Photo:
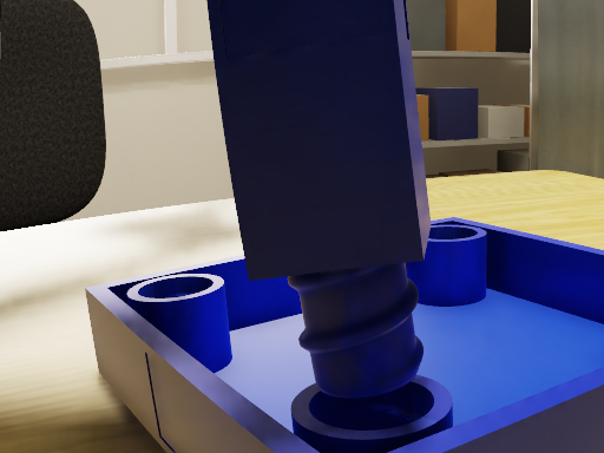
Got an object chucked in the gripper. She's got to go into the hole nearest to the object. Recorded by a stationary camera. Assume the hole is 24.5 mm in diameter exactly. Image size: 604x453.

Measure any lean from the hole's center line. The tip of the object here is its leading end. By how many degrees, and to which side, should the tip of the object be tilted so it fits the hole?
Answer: 6° to the left
